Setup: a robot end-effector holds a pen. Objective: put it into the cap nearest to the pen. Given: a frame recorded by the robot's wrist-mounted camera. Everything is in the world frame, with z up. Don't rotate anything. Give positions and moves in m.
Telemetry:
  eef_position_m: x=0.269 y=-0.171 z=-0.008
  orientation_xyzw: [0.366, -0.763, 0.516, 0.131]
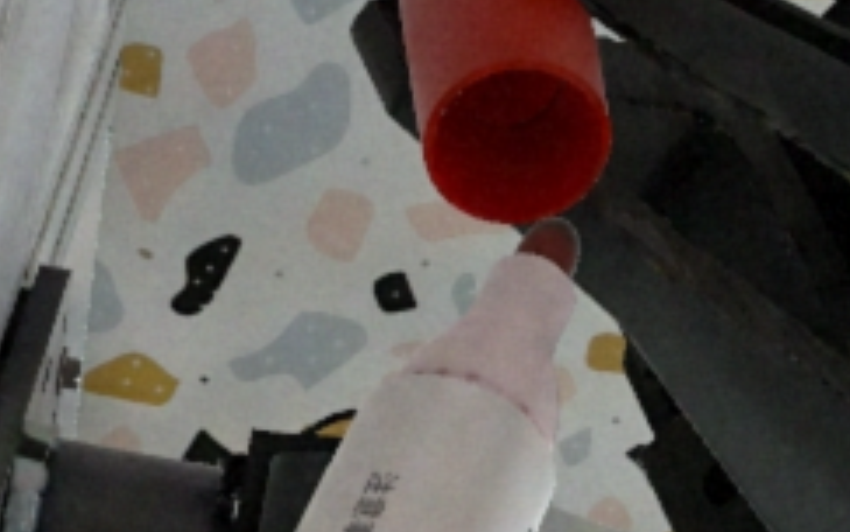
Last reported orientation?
[0.366, -0.763, 0.516, 0.131]

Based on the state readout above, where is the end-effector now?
x=0.269 y=-0.171 z=-0.008
